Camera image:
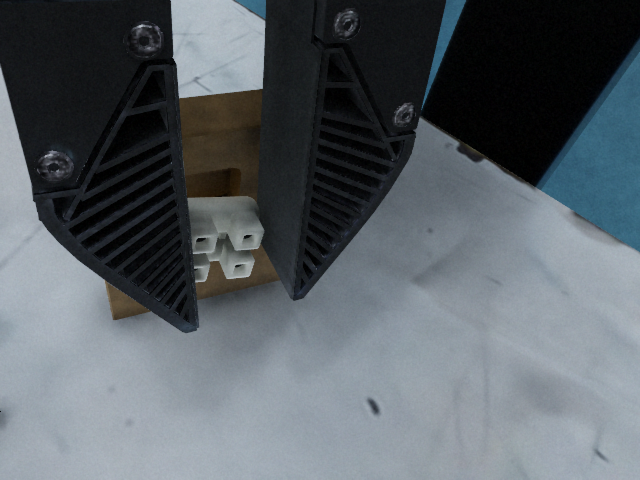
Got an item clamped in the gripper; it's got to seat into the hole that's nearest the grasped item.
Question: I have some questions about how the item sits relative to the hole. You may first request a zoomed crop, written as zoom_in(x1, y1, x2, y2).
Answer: zoom_in(90, 130, 260, 300)
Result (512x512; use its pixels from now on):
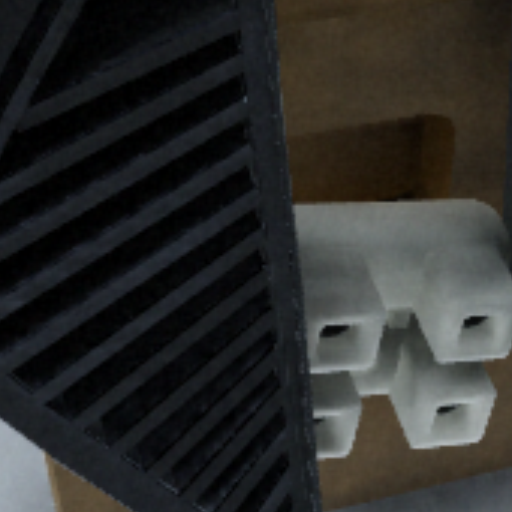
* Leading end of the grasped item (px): (351, 271)
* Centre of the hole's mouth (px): (317, 208)
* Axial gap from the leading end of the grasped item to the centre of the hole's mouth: 10 mm
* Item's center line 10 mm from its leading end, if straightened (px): (384, 360)
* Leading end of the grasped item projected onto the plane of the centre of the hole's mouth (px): (319, 185)
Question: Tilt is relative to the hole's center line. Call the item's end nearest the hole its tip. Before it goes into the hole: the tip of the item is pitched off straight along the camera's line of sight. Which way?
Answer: Away from the lens
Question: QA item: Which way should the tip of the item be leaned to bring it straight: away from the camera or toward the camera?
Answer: The tip should be leaned 7° toward the camera.
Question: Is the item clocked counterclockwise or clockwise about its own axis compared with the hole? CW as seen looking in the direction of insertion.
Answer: Clockwise
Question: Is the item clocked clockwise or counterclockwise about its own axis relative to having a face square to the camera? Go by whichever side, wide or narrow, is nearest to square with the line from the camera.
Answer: Clockwise
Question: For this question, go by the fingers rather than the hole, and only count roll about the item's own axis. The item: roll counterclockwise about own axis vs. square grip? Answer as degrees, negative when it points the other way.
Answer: -11
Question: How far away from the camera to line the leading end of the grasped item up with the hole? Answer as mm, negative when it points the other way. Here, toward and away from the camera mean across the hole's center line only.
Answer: 3
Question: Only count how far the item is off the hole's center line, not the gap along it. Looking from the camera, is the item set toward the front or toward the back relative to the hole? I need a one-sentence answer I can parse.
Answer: It is set toward the front.
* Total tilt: 8°
